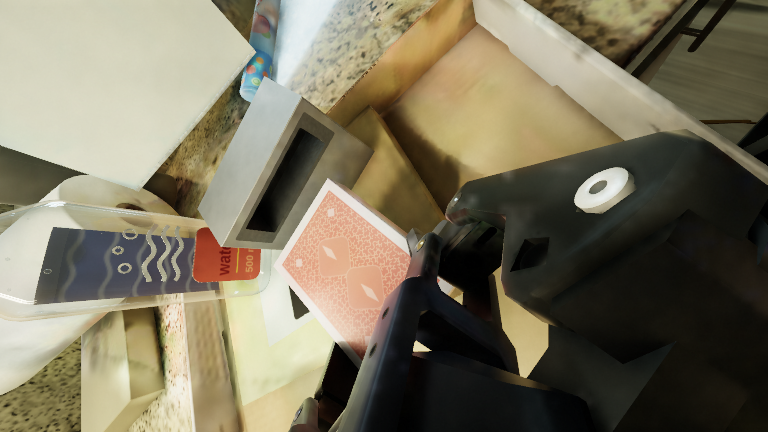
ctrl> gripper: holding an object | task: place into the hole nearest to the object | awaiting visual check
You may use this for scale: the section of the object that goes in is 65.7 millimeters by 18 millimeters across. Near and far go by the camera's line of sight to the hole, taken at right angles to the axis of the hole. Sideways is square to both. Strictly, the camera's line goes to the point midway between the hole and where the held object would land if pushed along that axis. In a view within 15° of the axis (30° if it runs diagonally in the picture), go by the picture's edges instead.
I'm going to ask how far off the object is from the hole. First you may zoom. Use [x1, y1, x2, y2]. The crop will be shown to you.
[180, 90, 430, 340]
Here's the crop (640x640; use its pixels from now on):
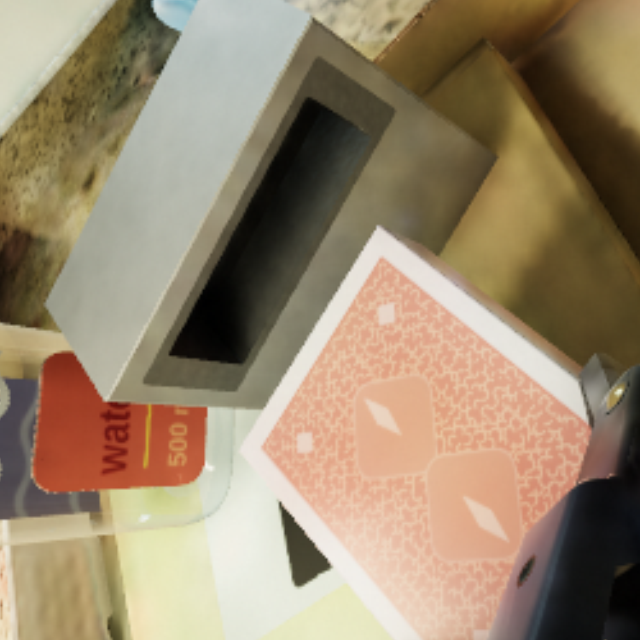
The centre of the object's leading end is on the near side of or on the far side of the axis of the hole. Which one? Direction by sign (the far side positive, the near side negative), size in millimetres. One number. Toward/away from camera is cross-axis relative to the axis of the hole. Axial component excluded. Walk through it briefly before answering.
Leading end at (330, 344), hole at (272, 242)
Gap along the axis ≈ 18.1 mm
Pushed straight in, it lands at (293, 307)
Its miss has a component of 62.5 px to the far side
Scale that way ≈ 3.1 px/mm
Offset = 62.5 / 3.1 = 20.2 mm
Final answer: 20.2
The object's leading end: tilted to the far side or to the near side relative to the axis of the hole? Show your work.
If it were straight, the object would be seen about 49° from end-on
It's seen about 53° from end-on
Its rear end leans 53 - 49 = 4° to the far side, so its leading end points to the near side
Final answer: Near side
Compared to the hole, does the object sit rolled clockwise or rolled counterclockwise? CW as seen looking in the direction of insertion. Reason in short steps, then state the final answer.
Across its leading end, its midline runs from (264, 449) to (400, 234)
Matched to the hole, that would run from (267, 449) to (398, 232)
So it's rolled about 2° clockwise
Final answer: Clockwise
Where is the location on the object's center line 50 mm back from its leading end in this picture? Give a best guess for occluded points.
(467, 474)
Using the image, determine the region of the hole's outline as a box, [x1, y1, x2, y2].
[165, 95, 373, 365]
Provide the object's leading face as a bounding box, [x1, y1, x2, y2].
[235, 223, 421, 450]
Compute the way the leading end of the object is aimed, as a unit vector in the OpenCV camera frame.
[-0.72, -0.55, 0.43]
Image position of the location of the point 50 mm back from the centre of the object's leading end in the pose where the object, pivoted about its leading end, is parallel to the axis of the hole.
(459, 472)
